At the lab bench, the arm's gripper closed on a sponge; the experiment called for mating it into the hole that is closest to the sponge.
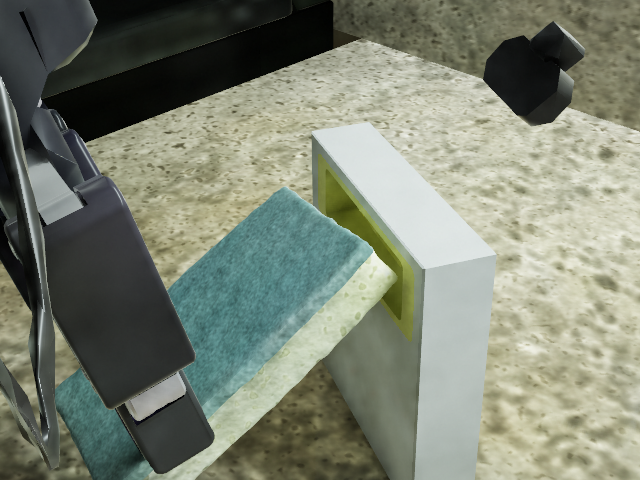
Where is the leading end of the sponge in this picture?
(339,227)
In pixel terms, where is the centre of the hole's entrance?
(360,239)
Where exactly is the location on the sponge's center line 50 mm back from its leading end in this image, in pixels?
(234,325)
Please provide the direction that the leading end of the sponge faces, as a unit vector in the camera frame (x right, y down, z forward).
[0.73, -0.68, 0.13]
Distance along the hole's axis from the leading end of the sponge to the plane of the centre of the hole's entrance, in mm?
8.5 mm
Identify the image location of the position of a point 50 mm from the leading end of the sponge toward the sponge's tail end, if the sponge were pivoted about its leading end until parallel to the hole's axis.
(199,254)
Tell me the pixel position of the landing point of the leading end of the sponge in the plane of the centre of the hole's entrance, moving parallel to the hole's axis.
(362,223)
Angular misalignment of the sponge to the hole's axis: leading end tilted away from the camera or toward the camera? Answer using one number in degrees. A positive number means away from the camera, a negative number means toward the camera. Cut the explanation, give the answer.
-7
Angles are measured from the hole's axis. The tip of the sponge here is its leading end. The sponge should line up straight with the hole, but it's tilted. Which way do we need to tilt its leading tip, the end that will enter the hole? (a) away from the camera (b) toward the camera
a
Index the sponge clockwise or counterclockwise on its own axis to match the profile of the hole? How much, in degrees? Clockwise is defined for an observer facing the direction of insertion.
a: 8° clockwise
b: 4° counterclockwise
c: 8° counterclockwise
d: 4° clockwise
a
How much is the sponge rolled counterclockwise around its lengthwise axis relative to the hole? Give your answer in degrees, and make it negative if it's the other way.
+8
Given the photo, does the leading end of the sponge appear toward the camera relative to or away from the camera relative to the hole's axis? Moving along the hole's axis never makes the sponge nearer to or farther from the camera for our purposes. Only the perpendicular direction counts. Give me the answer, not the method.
Toward
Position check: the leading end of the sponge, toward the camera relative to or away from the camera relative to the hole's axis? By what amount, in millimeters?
Toward, 5.2 mm
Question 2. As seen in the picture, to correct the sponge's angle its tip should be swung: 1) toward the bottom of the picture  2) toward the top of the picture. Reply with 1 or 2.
1
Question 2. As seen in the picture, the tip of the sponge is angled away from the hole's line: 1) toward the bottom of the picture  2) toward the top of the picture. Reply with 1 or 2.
2
